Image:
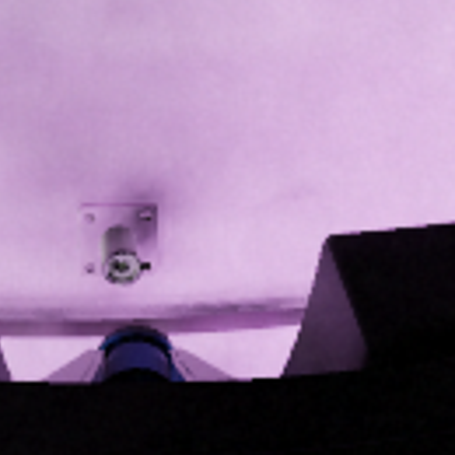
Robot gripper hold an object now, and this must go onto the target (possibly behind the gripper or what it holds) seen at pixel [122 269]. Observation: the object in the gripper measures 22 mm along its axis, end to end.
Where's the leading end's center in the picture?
(136, 356)

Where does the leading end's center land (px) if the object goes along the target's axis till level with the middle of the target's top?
(126, 296)

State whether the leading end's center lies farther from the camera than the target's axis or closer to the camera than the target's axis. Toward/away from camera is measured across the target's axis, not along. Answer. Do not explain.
farther

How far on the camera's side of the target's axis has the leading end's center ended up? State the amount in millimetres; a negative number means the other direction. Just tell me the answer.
-6.6

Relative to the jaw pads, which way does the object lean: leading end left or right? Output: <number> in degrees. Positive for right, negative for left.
0.0

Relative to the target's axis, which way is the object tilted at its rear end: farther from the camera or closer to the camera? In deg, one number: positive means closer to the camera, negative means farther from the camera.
-1.8

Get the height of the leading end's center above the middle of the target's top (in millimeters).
26.4 mm

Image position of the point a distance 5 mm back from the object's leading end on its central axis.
(136, 370)

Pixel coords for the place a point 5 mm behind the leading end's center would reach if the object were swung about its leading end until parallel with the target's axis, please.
(138, 369)
